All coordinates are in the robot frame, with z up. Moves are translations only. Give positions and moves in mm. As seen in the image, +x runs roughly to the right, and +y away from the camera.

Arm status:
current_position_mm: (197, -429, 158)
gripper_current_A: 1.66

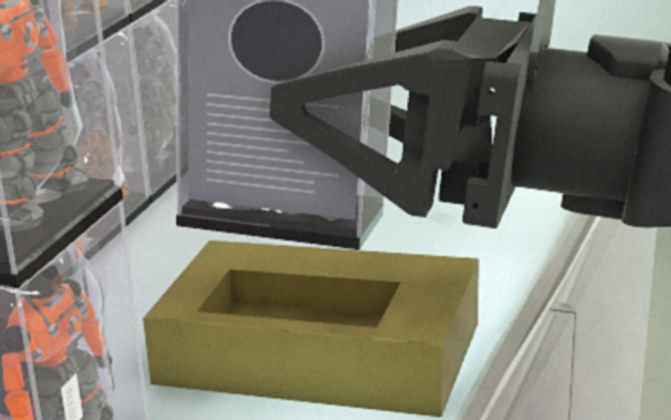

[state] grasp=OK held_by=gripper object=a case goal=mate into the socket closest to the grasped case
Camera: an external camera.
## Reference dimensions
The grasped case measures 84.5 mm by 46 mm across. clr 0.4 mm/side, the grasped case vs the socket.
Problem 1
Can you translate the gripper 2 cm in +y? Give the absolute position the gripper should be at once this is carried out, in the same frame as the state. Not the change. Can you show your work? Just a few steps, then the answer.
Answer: Now at (197, -429, 158)
Move by (0, 20, 0)
x: 197 + 0 = 197
y: -429 + 20 = -409
z: 158 + 0 = 158
So: (197, -409, 158)
